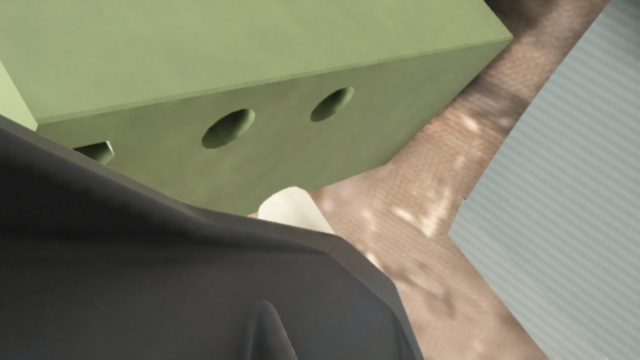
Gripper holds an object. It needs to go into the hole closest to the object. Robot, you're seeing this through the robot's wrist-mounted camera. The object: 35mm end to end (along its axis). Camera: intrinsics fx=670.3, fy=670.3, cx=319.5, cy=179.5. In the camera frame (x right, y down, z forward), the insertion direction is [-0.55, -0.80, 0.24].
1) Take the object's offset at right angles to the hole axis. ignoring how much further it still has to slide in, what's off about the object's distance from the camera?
it's too far
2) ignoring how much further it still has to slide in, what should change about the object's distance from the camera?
make it closer
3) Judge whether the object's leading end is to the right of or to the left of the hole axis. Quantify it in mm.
0 mm
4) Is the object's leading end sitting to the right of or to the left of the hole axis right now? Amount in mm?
0 mm
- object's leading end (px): (276,197)
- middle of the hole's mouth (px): (228,129)
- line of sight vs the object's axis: 77°
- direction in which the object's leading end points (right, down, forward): [-0.54, -0.81, 0.22]
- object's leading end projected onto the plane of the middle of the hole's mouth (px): (232,131)
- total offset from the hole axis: 2 mm
